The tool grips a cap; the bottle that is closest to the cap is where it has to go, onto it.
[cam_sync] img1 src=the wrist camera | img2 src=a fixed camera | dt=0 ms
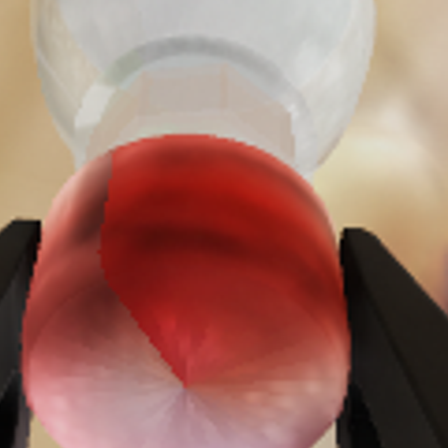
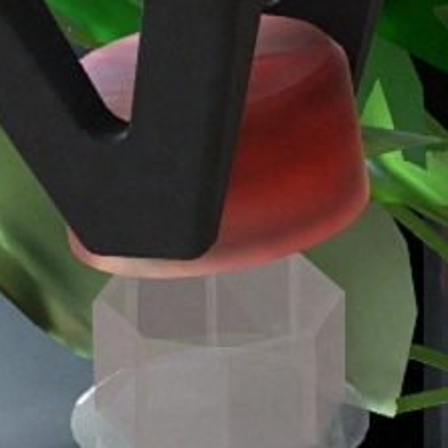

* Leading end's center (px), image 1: (190,257)
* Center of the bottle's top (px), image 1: (191,210)
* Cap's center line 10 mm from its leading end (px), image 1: (188,328)
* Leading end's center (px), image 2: (219,214)
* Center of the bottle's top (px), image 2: (219,296)
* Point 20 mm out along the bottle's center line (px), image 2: (217,129)
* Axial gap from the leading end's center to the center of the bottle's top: 10.0 mm
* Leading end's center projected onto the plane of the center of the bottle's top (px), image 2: (220,297)
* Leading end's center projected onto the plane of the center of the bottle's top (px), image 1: (192,208)
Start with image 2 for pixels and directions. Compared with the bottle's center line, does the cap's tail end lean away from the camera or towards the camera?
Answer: Away
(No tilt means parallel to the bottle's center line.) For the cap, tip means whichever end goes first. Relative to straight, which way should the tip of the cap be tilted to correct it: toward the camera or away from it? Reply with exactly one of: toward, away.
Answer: away
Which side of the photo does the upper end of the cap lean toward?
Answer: The left.
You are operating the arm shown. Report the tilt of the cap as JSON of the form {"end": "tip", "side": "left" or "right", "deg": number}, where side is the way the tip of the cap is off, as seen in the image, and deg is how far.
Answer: {"end": "tip", "side": "right", "deg": 9}
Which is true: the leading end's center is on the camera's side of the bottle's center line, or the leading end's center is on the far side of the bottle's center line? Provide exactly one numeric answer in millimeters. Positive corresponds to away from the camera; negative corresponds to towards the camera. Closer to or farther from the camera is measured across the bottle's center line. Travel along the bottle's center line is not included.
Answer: -0.3
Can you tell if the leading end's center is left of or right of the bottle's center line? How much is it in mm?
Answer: 0.1 mm right
